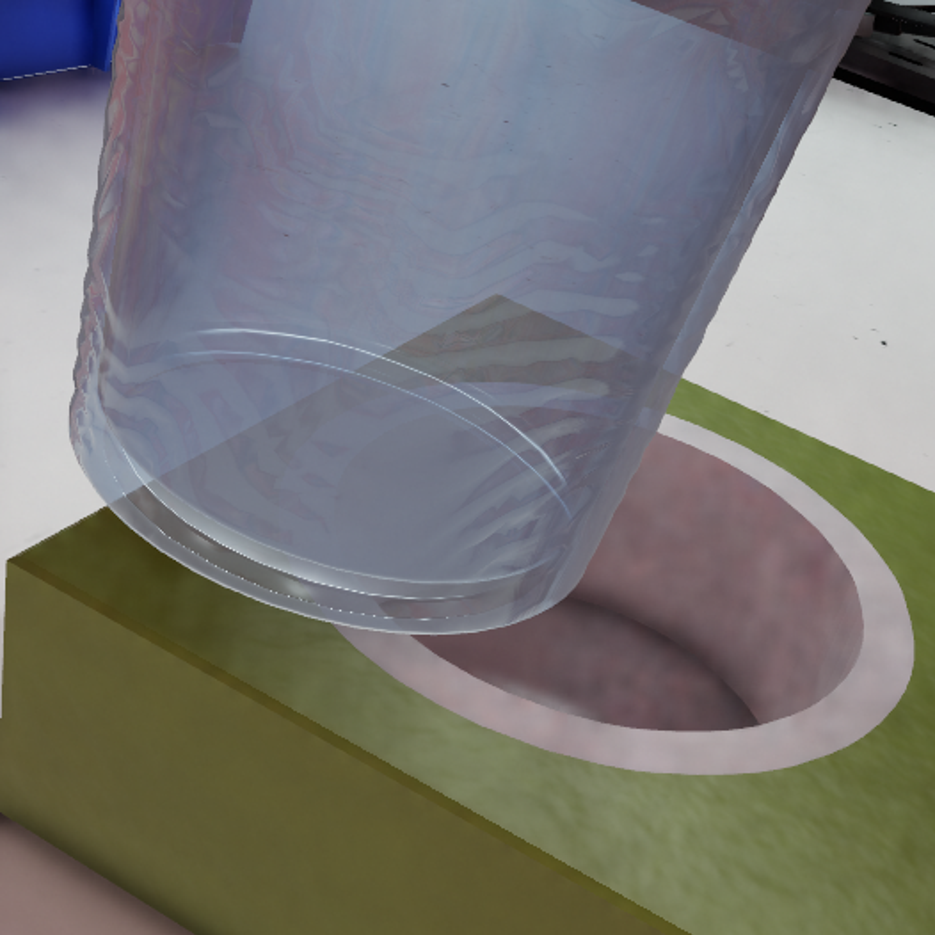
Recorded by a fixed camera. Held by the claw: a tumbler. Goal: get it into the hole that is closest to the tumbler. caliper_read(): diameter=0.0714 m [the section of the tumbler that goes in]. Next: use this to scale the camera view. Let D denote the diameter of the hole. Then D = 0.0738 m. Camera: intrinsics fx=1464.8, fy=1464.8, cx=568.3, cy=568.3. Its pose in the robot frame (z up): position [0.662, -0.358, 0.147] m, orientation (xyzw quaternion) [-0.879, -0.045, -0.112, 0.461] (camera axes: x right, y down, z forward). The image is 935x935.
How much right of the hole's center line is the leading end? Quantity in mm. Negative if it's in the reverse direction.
-36.1

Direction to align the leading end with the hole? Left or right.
Right

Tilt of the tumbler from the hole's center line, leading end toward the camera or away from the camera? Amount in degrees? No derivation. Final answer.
4.0° toward

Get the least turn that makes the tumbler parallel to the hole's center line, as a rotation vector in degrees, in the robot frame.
[3, -6, 0]

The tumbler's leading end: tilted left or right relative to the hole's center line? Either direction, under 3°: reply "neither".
Left

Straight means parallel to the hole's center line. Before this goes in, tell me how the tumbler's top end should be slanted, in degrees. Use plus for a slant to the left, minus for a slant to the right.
+5.5°

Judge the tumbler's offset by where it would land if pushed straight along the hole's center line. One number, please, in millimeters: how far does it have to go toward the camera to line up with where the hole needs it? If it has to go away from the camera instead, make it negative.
-7.4 mm

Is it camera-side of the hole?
Yes.

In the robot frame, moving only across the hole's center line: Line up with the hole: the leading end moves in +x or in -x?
+x

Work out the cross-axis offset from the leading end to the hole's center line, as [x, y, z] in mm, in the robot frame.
[36.7, 3.7, 0.0]

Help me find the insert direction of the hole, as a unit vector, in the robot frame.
[0.00, 0.00, -1.00]
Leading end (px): (339, 480)
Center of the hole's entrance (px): (604, 546)
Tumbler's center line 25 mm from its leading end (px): (393, 305)
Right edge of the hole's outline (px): (863, 611)
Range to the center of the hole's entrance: 20.0 cm
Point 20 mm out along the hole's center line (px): (643, 421)
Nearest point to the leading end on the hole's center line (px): (613, 518)
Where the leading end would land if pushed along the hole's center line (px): (333, 510)
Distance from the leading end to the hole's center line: 36.9 mm
